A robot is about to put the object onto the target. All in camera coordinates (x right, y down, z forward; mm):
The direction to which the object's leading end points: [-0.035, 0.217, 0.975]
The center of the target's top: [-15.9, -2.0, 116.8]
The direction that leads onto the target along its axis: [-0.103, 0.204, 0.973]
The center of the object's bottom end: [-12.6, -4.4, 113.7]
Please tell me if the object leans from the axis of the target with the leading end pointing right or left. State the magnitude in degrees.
right, 4°

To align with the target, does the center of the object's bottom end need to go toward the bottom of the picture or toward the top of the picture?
down

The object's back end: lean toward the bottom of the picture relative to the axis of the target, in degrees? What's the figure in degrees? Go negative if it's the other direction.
-1

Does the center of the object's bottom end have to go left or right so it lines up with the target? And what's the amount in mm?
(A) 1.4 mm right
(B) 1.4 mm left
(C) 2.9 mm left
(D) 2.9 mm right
C
